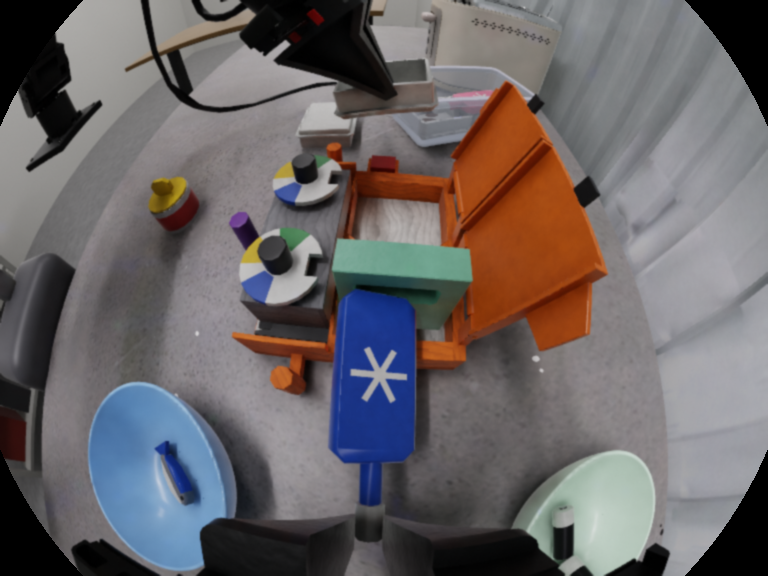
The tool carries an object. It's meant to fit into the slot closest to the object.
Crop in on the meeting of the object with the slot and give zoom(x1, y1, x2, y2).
zoom(210, 236, 550, 576)
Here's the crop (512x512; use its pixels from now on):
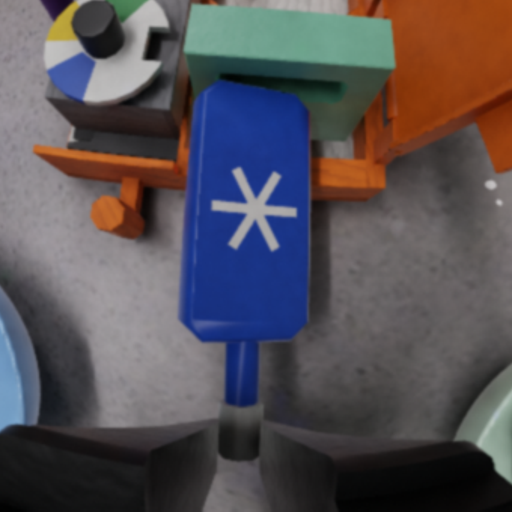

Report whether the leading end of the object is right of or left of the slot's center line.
Left

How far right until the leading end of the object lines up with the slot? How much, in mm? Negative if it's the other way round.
+9.5

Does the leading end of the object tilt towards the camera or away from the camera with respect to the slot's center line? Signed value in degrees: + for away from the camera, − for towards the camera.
-1.5

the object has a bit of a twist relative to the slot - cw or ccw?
cw

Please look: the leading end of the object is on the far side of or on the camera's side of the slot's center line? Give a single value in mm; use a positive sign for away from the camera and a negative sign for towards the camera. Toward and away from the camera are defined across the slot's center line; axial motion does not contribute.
+0.4

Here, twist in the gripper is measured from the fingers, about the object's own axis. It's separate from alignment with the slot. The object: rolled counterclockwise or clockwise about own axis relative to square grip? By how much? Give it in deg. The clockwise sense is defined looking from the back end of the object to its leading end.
19.4° clockwise

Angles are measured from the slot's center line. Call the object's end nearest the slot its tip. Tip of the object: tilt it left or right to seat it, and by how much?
Right by 1.7°

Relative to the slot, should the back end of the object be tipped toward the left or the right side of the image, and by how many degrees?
Toward the left side, 1.7 degrees
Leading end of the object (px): (253, 91)
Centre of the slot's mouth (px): (280, 89)
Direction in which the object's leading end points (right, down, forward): [0.03, -0.91, 0.42]
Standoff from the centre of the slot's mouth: 1.3 mm
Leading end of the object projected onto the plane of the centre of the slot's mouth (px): (254, 88)
